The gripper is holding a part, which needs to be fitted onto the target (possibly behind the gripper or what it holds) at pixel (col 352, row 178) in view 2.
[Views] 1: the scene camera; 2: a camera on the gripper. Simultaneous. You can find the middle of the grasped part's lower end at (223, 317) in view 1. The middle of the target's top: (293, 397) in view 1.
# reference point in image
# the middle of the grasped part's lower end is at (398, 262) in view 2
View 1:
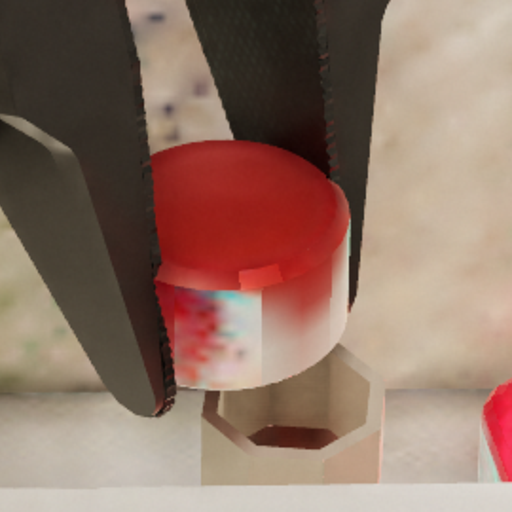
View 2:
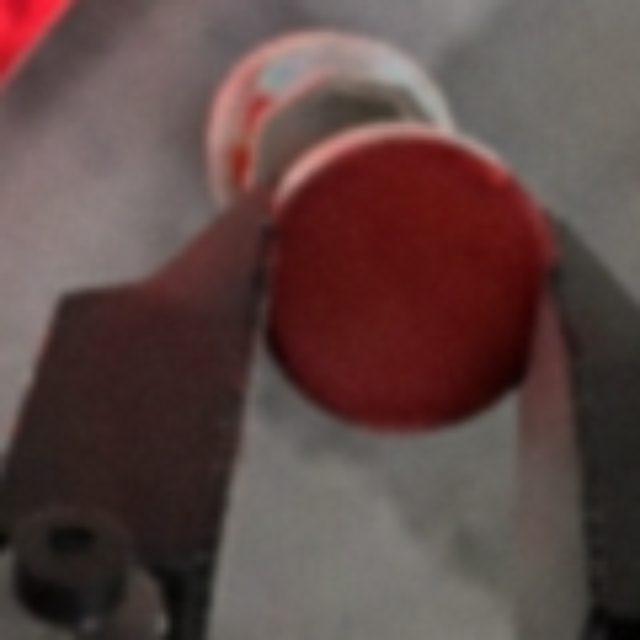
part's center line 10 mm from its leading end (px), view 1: (222, 229)
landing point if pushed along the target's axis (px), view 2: (388, 249)
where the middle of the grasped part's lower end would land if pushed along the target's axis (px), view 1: (222, 385)
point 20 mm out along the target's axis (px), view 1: (297, 231)
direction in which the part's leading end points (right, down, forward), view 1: [-0.03, 0.82, 0.57]

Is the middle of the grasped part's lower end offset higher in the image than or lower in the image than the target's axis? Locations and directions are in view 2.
lower

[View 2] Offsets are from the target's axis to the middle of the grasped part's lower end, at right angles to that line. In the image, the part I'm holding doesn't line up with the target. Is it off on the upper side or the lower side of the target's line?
lower

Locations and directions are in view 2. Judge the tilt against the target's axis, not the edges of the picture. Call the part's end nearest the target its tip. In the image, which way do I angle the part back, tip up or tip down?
Tip down

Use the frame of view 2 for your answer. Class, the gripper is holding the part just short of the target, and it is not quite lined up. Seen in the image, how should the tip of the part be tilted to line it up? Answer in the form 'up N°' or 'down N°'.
down 3°
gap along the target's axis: 8.4 mm
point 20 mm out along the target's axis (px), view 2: (371, 202)
